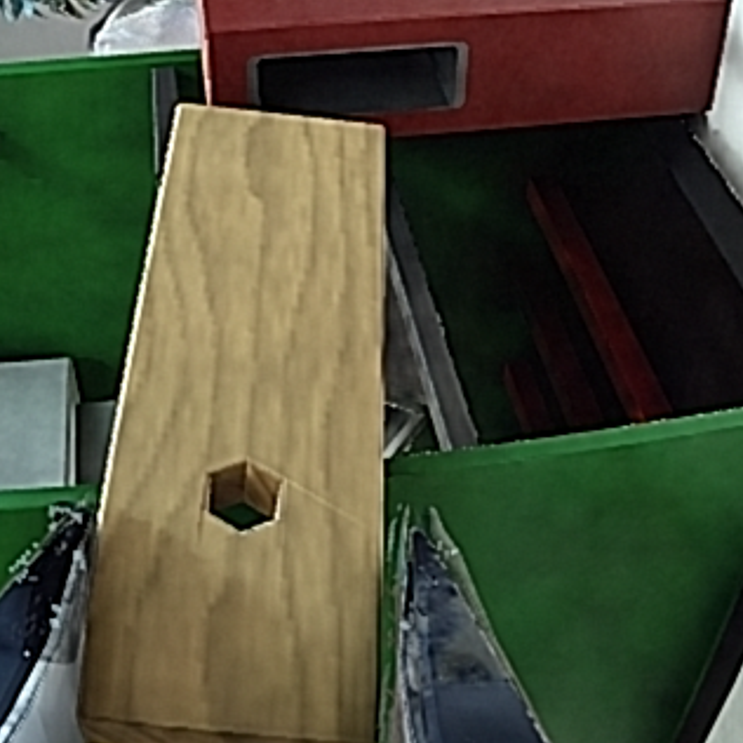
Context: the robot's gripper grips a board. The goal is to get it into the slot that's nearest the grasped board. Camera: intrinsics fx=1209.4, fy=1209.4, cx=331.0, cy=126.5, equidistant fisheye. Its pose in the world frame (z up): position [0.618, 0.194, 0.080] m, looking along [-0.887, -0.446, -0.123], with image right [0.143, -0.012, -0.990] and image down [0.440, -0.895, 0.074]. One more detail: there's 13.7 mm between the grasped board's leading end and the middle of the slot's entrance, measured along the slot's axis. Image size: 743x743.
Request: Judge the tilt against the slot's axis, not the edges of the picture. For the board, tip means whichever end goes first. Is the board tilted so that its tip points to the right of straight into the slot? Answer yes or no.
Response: yes
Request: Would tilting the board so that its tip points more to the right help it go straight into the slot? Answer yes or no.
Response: no
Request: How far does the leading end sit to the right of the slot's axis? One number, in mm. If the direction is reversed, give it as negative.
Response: -11.9
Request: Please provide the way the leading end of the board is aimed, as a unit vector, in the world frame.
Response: [-0.96, 0.23, -0.17]
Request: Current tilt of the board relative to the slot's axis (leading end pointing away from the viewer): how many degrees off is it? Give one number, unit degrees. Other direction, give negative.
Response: -4.5
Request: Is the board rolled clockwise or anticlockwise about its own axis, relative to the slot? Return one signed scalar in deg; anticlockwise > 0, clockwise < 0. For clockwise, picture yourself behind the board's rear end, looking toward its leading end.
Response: -6.1
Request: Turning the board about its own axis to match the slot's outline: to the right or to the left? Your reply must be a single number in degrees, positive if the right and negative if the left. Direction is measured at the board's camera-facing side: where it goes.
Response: -6.1
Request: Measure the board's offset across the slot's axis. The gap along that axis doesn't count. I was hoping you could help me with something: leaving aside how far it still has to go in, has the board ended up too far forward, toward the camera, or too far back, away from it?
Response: forward
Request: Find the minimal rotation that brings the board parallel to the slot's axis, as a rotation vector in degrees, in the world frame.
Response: [1, 10, 7]
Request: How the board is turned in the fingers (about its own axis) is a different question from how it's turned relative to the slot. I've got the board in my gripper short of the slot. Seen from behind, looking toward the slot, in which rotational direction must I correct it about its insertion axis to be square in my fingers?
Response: Counter-clockwise
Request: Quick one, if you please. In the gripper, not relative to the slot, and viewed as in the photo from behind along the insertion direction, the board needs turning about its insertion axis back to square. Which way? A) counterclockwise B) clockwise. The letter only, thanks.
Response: A
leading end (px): (279, 135)
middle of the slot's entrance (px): (358, 82)
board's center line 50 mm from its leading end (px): (246, 464)
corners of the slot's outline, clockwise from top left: (257, 59), (458, 45), (454, 105), (259, 120)
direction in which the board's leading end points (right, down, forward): [0.03, -0.64, 0.77]
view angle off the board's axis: 40.5°
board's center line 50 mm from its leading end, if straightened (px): (337, 425)
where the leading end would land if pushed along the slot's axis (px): (268, 80)
